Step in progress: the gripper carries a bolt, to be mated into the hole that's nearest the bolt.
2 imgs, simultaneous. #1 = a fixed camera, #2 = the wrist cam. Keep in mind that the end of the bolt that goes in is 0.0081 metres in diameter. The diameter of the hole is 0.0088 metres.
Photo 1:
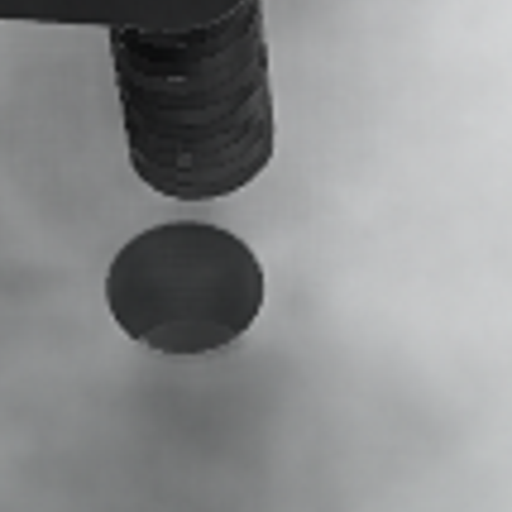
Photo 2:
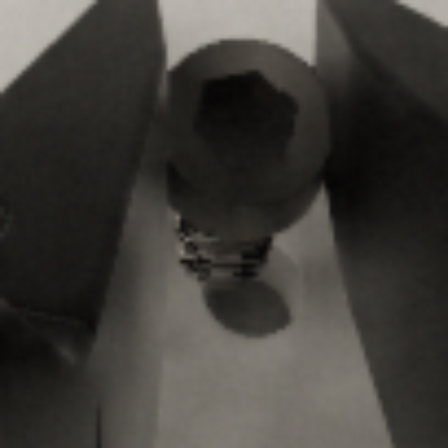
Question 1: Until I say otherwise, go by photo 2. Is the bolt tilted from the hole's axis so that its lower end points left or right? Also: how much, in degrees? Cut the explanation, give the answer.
Left, 1°

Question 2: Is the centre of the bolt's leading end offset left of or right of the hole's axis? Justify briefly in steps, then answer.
Lower end at [220, 243], hole at [252, 286]
Gap along the axis ≈ 9.1 mm
Pushed straight in, it lands at [215, 280]
Its miss has a component of 38.1 px left
Scale that way ≈ 11.18 px/mm
Offset = 38.1 / 11.18 = 3.4 mm
Final answer: Left

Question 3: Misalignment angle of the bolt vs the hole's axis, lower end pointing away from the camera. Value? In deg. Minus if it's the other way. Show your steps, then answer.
If it were straight, the bolt would be seen about 21° from end-on
It's seen about 18° from end-on
Its top leans 21 - 18 = 3° towards the camera, so its lower end points away from the camera
Final answer: 3
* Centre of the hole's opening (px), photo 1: [185, 285]
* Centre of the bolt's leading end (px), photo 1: [202, 144]
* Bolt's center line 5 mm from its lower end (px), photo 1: [194, 87]
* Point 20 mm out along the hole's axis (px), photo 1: [172, 64]
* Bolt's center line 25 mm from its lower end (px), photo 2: [242, 135]
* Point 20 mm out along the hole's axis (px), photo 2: [270, 200]
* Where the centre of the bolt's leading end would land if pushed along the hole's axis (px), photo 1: [206, 240]

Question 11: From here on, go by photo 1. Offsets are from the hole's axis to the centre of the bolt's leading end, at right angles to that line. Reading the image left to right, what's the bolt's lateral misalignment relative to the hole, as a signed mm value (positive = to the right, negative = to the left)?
+1.4 mm

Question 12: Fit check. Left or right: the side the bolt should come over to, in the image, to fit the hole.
Left
